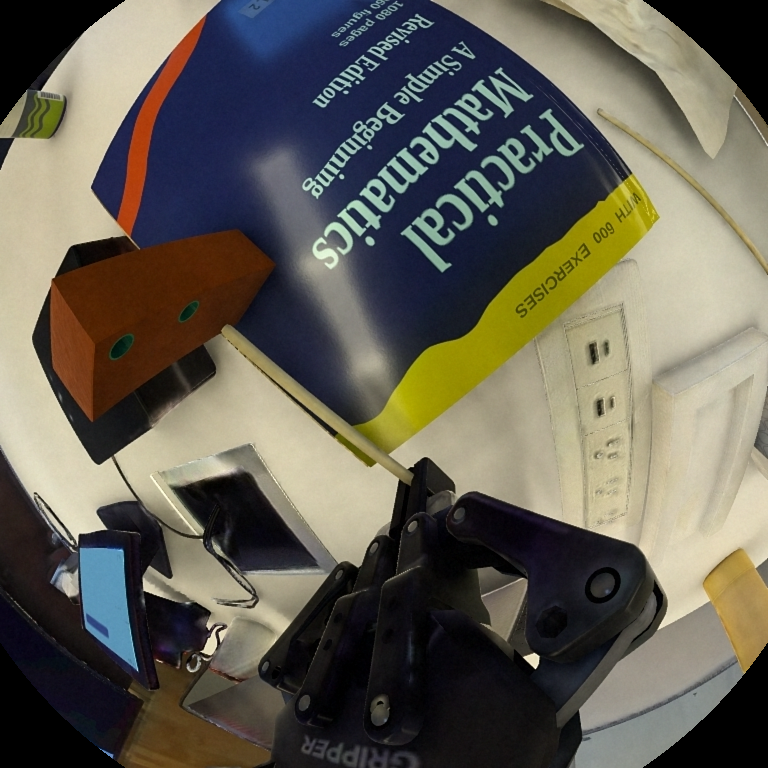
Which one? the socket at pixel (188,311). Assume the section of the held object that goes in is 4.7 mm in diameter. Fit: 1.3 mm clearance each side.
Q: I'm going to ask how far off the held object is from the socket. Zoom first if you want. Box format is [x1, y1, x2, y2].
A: [160, 300, 270, 410]
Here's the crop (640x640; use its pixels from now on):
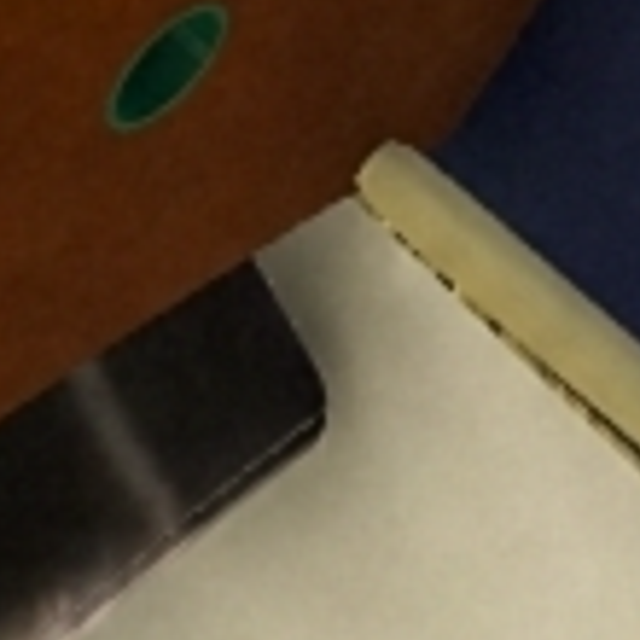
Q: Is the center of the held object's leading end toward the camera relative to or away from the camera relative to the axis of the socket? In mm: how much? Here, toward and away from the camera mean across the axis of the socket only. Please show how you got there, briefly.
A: Leading end at (374, 162), socket at (167, 67)
Gap along the axis ≈ 6.2 mm
Pushed straight in, it lands at (308, 96)
Its miss has a component of 121.5 px away from the camera
Scale that way ≈ 6.12 px/mm
Offset = 121.5 / 6.12 = 19.9 mm
Answer: Away, 19.9 mm
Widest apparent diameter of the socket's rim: 143 px
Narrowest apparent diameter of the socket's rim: 54 px
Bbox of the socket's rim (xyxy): [114, 11, 220, 122]
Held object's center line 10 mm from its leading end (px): (491, 266)
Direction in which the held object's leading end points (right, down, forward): [-0.73, -0.64, -0.26]
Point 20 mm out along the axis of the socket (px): (423, 328)
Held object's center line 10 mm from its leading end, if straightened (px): (485, 271)
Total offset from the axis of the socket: 20.4 mm
